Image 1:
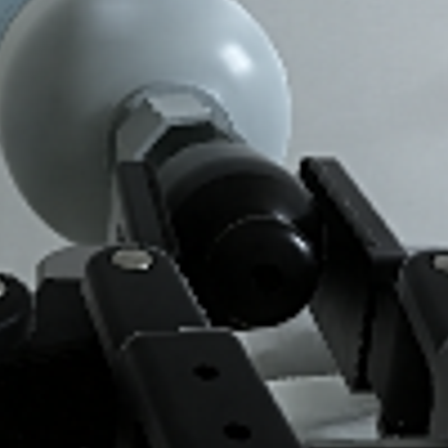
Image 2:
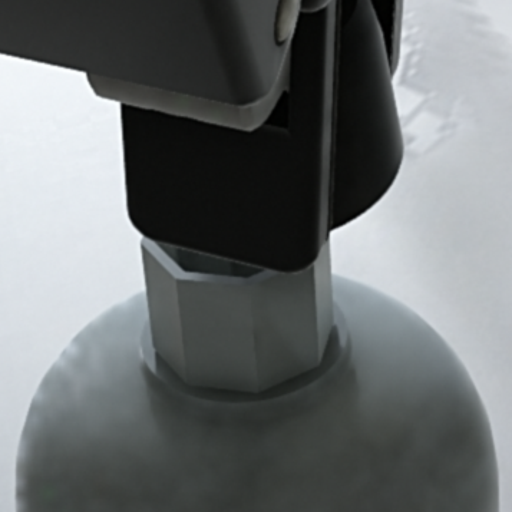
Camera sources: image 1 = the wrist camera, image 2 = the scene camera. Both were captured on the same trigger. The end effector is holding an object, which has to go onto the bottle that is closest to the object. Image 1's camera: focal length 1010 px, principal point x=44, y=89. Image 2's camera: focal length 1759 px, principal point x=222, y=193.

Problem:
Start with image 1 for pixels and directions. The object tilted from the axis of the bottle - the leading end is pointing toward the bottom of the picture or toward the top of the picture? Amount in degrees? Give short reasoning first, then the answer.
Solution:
Leading end at x=216, y=218
30 mm back along its center line: x=255, y=265
If it were straight, that would be at x=276, y=289
The difference has a component of 24.2 px toward the top of the picture
At about 6.46 px/mm, that's 24.2 / 6.46 = 3.7 mm
Its back end leans asin(3.7 / 30) = 7° that way, so its leading end points toward the bottom of the picture
Final answer: Down, 7°

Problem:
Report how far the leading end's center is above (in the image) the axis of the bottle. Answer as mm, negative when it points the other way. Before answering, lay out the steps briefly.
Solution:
Leading end at x=216, y=218, bottle at x=192, y=172
Gap along the axis ≈ 7.3 mm
Pushed straight on, it lands at x=205, y=204
Its miss has a component of 33.0 px toward the bottom of the picture
Scale that way ≈ 5.3 px/mm
Offset = 33.0 / 5.3 = 6.2 mm
Final answer: -6.2

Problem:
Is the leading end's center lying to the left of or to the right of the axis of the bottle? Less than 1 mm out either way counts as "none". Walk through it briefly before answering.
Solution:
Leading end at x=216, y=218, bottle at x=192, y=172
Gap along the axis ≈ 7.3 mm
Pushed straight on, it lands at x=205, y=204
Its miss has a component of 14.1 px to the right
Scale that way ≈ 5.41 px/mm
Offset = 14.1 / 5.41 = 2.6 mm
Final answer: Right

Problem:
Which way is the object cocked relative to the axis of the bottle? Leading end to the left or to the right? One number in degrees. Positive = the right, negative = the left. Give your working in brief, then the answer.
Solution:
Leading end at x=216, y=218
30 mm back along its center line: x=255, y=265
If it were straight, that would be at x=276, y=289
The difference has a component of 20.6 px to the left
At about 6.68 px/mm, that's 20.6 / 6.68 = 3.1 mm
Its back end leans asin(3.1 / 30) = 6° that way, so its leading end points to the right
Final answer: 6
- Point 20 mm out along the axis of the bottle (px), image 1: x=225, y=209
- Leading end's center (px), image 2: x=288, y=172
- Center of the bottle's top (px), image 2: x=234, y=228
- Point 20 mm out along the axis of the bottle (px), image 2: x=222, y=84
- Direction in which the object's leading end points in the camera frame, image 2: [0.22, 0.77, 0.60]
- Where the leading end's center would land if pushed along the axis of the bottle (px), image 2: x=291, y=223
